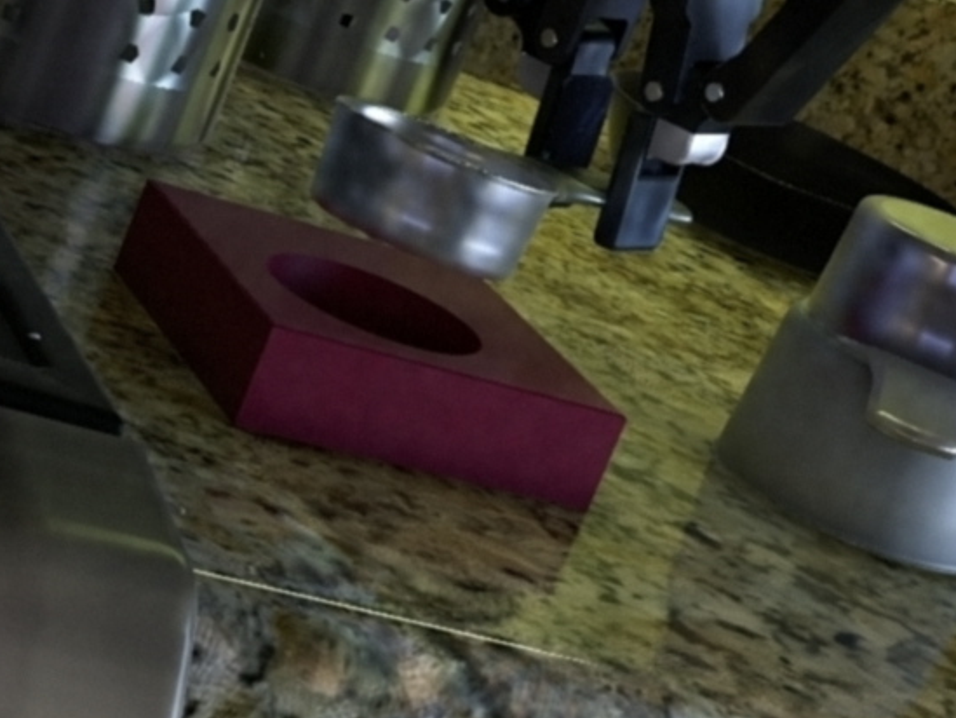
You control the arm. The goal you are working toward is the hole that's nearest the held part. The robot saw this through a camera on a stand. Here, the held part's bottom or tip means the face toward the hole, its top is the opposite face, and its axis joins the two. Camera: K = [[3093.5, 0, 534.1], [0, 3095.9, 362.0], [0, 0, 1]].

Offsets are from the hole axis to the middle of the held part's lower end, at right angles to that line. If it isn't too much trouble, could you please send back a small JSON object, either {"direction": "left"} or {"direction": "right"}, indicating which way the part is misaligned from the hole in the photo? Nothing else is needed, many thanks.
{"direction": "right"}

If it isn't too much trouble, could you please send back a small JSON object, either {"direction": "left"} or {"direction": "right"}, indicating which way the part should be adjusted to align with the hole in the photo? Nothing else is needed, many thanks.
{"direction": "left"}

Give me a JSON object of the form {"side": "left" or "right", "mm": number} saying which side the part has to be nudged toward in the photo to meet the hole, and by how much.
{"side": "left", "mm": 1.6}

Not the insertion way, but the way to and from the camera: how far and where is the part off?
3.6 mm too far from the camera

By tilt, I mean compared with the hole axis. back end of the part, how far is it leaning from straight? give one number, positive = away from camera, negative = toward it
+5°

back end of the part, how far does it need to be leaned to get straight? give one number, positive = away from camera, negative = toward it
-5°
